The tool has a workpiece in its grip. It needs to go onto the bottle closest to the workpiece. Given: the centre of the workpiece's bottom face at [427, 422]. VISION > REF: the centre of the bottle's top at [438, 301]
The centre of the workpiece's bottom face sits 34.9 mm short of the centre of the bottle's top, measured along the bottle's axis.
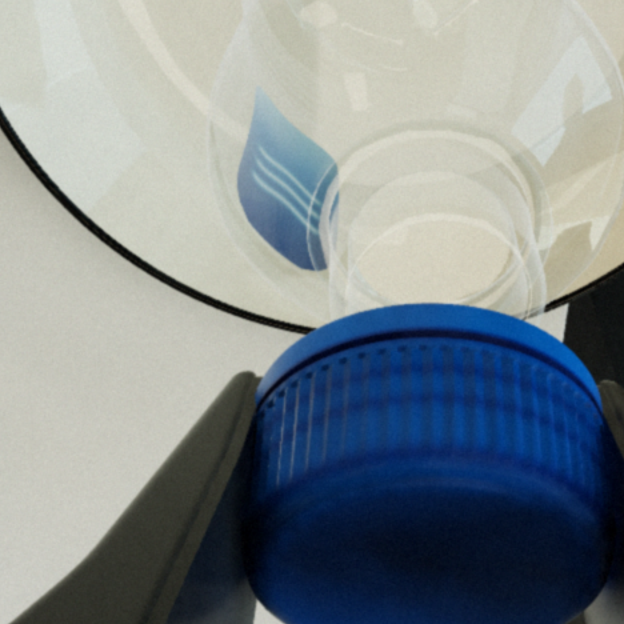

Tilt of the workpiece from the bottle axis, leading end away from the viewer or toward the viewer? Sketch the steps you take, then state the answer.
If it were straight, the workpiece would be seen about 39° from end-on
It's seen about 52° from end-on
Its back end leans 52 - 39 = 13° away from the viewer, so its leading end points toward the viewer
Final answer: toward

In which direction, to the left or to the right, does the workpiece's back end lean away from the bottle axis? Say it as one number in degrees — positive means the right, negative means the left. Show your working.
Leading end at [427, 422]
10 mm back along its center line: [428, 513]
If it were straight, that would be at [434, 496]
The difference has a component of 7.6 px to the left
At about 11.69 px/mm, that's 7.6 / 11.69 = 0.7 mm
Its back end leans asin(0.7 / 10) = 4° that way, so its leading end points to the right
Final answer: -4

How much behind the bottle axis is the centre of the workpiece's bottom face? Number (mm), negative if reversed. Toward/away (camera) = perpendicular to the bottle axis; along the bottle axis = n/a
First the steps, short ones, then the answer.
Leading end at [427, 422], bottle at [438, 301]
Gap along the axis ≈ 34.9 mm
Pushed straight on, it lands at [411, 233]
Its miss has a component of 70.6 px toward the viewer
Scale that way ≈ 7.13 px/mm
Offset = 70.6 / 7.13 = 9.9 mm
Final answer: -9.9

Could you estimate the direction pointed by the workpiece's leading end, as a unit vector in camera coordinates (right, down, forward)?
[-0.03, -0.73, 0.68]

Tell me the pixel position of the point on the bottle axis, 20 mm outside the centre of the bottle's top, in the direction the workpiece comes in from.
[450, 403]

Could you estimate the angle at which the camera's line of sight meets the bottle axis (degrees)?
33°

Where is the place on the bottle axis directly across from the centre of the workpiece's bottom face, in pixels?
[461, 498]

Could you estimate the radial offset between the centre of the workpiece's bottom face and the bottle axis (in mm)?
10.2 mm
